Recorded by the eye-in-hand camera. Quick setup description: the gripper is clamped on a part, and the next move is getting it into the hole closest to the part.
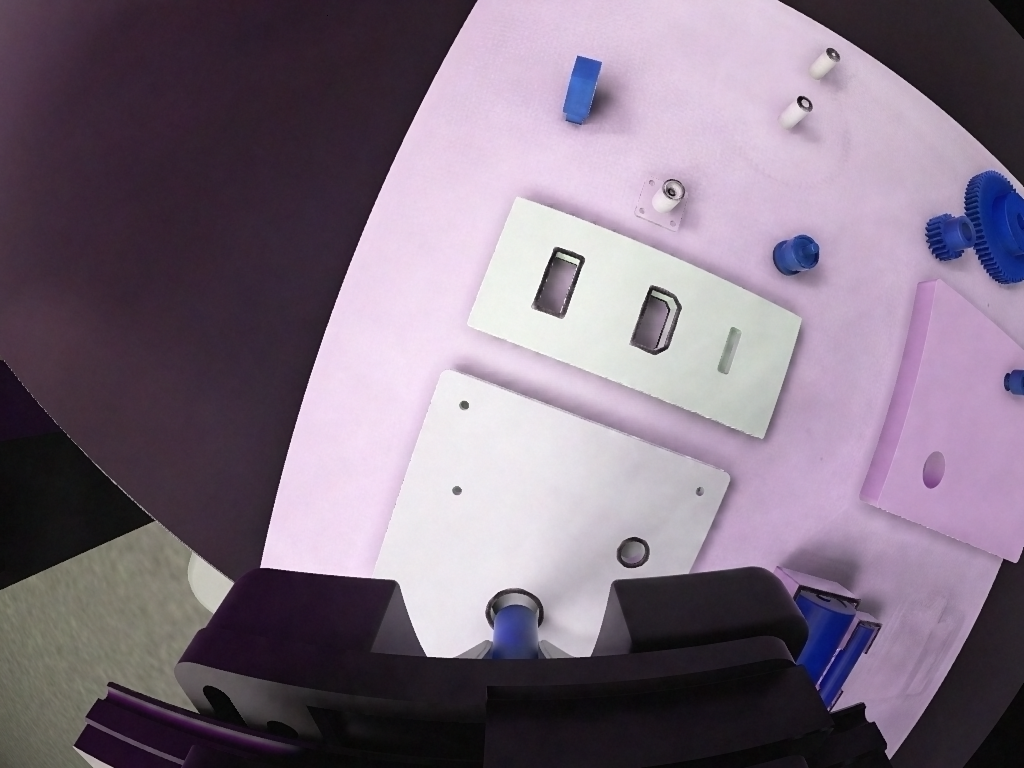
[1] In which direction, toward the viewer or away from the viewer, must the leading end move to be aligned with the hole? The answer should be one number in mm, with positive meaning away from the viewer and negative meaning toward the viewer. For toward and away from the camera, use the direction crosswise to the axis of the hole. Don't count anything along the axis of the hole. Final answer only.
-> -2.1

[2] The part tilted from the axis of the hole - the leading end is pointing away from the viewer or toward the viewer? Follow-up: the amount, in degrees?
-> Away, 1 deg
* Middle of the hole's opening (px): x=514, y=614
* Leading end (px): x=516, y=622
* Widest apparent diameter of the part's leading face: 43 px
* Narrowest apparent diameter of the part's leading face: 36 px
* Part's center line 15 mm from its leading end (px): x=515, y=642
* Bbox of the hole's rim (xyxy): [490, 593, 538, 633]
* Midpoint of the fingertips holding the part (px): x=513, y=650
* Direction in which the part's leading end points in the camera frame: [0.01, -0.02, 1.00]
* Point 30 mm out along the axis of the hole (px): x=513, y=657
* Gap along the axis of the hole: 2.7 mm
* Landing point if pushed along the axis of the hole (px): x=516, y=618
